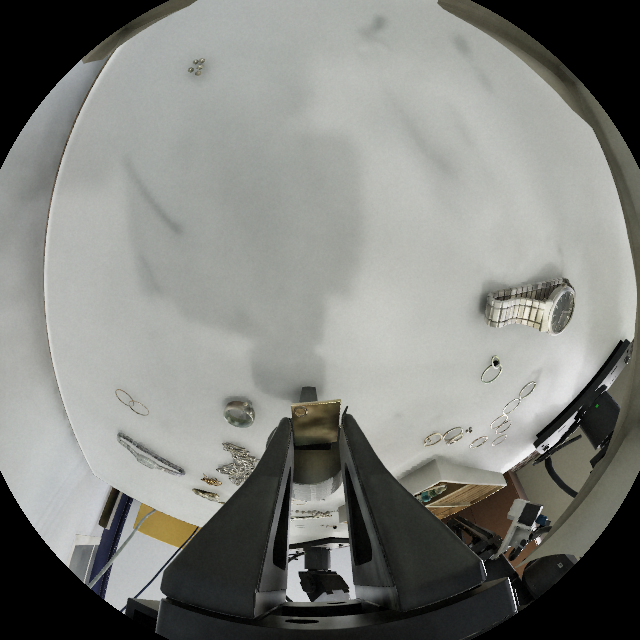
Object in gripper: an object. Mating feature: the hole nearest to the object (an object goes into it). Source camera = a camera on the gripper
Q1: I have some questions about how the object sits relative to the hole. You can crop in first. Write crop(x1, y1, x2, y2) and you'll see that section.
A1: crop(270, 350, 390, 470)
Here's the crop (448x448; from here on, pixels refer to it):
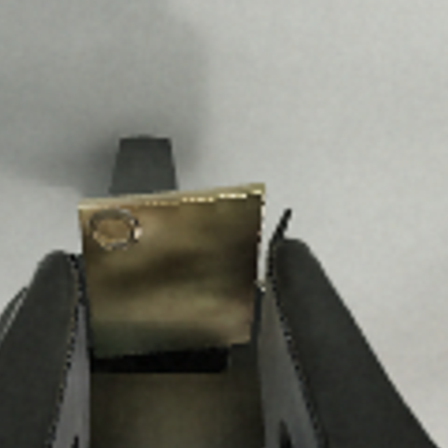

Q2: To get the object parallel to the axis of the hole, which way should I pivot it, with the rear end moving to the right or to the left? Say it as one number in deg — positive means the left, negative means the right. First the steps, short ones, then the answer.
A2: Leading end at [173, 348]
20 mm back along its center line: [164, 253]
If it were straight, that would be at [174, 251]
The difference has a component of 10.2 px to the left
At about 9.43 px/mm, that's 10.2 / 9.43 = 1.1 mm
Its rear end leans asin(1.1 / 20) = 3° that way, so its leading end points to the right
Answer: -3

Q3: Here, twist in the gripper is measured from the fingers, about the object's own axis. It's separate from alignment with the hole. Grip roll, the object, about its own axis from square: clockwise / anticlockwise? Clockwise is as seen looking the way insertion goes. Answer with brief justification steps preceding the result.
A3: Across its leading end, its midline runs from [97, 356] to [248, 338]
Square in the fingers, that would run from [97, 349] to [249, 344]
So it's rolled about 6° anticlockwise
Answer: anticlockwise

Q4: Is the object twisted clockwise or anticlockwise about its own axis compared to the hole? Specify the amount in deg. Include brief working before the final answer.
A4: Across its leading end, its midline runs from [97, 356] to [248, 338]
Matched to the hole, that would run from [97, 349] to [249, 345]
So it's rolled about 6° anticlockwise
Answer: anticlockwise, 6°

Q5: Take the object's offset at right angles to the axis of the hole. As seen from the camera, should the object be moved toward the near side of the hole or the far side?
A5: near

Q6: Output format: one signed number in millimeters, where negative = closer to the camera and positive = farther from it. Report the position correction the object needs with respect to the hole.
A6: -0.9
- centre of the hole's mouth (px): [140, 361]
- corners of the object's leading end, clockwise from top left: [97, 351], [247, 333], [249, 342], [98, 361]
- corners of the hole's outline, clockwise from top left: [53, 347], [229, 348], [230, 372], [50, 371]
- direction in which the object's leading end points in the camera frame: [0.04, 0.86, 0.50]
